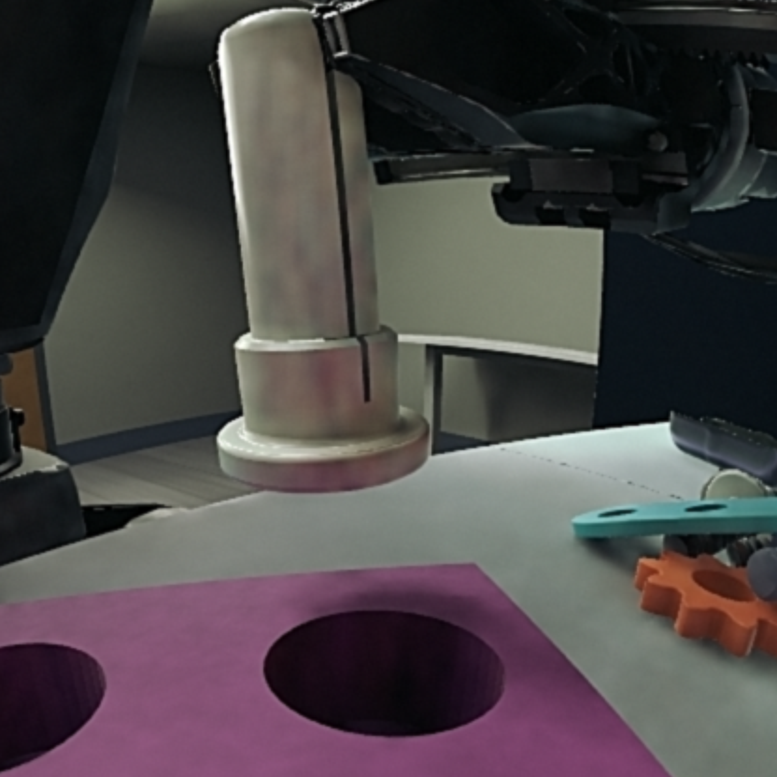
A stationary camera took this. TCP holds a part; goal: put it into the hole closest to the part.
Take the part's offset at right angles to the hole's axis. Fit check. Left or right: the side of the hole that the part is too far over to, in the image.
Left
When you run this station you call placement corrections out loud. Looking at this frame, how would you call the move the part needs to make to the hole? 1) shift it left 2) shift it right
2
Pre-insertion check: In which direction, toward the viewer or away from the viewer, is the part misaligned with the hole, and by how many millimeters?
Away from the viewer, 14.2 mm
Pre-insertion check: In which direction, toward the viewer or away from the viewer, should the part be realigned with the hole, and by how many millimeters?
Toward the viewer, 14.2 mm
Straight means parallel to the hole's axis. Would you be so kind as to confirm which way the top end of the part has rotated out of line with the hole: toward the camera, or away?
Toward
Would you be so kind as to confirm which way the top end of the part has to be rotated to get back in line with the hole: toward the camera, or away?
Away
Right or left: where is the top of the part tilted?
left
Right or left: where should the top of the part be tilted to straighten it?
right
